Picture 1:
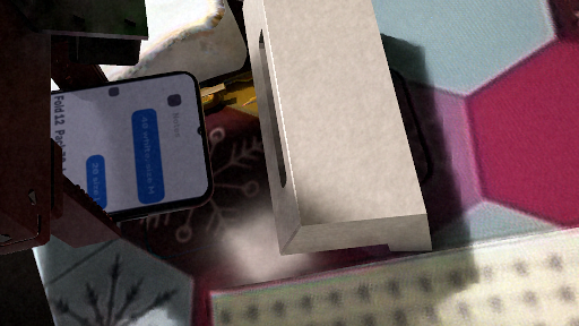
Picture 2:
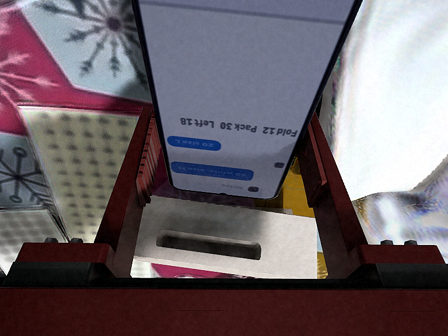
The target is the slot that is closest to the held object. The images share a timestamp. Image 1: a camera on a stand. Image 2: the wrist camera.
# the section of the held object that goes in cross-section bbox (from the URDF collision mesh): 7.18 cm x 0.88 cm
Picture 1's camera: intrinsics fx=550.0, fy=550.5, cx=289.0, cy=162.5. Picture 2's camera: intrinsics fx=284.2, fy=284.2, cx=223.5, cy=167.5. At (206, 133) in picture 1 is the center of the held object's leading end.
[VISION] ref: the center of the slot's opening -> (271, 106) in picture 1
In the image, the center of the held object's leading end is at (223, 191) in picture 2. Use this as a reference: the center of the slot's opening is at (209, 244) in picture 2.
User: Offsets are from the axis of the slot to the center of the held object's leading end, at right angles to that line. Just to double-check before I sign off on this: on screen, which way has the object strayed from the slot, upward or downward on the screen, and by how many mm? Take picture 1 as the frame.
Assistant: Downward, 10.9 mm
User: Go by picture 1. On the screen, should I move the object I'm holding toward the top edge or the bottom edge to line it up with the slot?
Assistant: top
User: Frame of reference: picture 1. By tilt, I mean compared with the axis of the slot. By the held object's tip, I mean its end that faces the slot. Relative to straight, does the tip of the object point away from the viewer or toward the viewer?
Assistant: toward
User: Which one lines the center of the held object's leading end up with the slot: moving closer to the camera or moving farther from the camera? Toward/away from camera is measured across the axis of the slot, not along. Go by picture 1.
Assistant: closer
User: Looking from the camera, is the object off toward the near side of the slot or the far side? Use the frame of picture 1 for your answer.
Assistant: Far side
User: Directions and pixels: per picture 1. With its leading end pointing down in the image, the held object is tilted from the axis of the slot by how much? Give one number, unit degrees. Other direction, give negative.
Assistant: -6
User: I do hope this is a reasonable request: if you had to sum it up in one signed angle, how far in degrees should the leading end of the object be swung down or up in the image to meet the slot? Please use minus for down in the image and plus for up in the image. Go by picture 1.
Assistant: -6°
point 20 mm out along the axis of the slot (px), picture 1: (225, 108)
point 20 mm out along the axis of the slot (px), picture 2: (209, 240)
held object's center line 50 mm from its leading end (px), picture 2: (228, 144)
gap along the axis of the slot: 26.2 mm
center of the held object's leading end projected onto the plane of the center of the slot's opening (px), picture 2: (221, 202)
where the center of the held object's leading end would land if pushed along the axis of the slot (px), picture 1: (260, 130)
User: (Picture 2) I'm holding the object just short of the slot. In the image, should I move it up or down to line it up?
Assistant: down
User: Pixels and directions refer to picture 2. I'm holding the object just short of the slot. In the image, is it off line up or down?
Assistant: up
